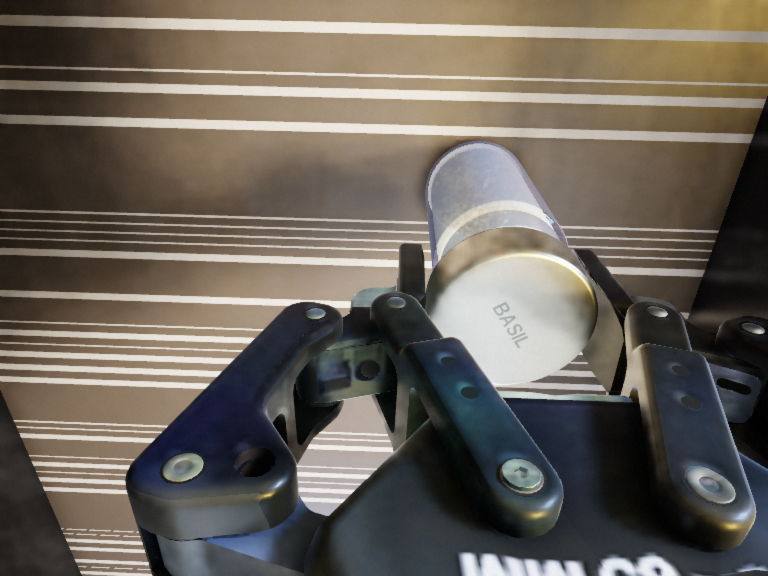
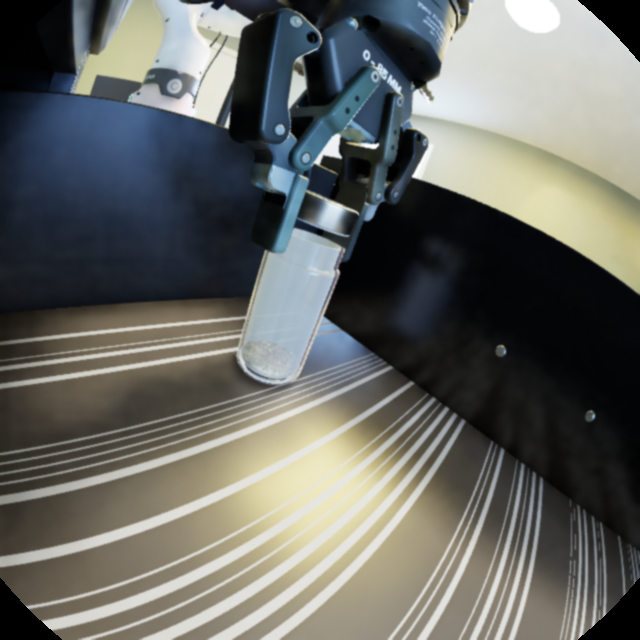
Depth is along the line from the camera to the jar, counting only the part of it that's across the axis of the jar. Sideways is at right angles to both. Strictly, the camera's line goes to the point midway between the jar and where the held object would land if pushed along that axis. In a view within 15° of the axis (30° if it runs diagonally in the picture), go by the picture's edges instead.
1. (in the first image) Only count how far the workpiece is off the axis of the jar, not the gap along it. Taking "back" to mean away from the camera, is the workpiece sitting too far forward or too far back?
too far forward

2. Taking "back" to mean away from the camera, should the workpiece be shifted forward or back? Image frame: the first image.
back

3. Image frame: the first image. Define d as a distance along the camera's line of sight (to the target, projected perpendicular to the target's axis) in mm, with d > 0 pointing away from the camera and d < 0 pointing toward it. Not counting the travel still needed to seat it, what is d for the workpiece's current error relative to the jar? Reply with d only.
-3

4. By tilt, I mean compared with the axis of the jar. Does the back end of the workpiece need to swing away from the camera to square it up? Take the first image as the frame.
No

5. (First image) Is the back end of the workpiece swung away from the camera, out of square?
Yes

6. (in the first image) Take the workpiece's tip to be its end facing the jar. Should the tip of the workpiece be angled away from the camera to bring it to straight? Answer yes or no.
yes

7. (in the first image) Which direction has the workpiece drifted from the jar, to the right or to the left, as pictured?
It has drifted to the left.

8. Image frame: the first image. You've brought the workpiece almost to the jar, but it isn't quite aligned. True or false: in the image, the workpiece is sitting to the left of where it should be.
True

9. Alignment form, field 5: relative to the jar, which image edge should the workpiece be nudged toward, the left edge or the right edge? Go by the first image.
Right edge
